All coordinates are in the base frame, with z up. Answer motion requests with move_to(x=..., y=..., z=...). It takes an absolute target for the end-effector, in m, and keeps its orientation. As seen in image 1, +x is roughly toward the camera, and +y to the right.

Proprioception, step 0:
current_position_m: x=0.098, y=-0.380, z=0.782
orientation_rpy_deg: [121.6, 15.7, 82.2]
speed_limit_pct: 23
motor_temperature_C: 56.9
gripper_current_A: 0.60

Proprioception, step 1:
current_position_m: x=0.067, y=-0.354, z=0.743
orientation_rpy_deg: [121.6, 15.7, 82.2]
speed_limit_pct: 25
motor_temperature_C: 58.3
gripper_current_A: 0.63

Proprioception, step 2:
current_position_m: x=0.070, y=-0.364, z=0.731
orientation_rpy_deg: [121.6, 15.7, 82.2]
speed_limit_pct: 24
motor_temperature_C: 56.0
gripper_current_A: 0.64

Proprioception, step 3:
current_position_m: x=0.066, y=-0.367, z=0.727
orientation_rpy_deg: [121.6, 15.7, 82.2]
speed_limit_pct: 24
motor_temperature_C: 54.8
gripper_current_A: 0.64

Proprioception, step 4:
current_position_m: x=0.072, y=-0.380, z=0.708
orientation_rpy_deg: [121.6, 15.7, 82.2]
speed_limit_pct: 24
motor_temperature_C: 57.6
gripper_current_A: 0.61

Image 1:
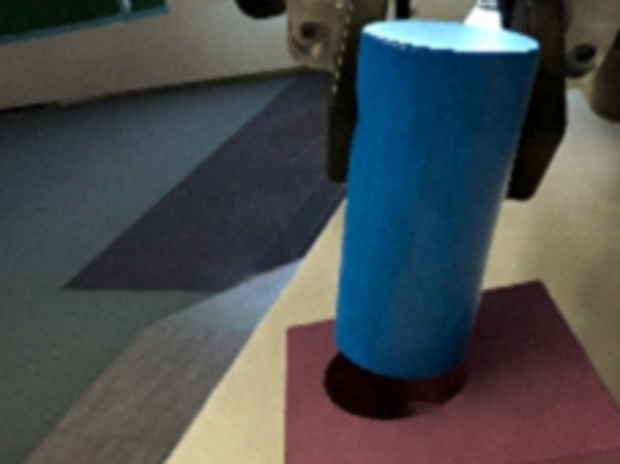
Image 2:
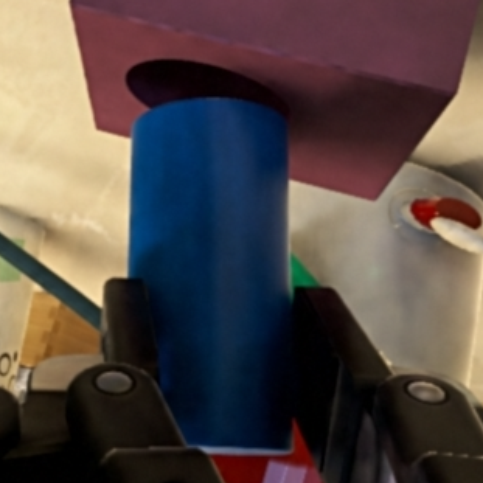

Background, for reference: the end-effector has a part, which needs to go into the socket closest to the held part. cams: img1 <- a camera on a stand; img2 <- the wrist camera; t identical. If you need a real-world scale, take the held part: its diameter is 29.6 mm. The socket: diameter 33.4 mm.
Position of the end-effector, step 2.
x=0.070, y=-0.364, z=0.731
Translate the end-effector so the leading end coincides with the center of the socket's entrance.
move_to(x=0.074, y=-0.382, z=0.702)
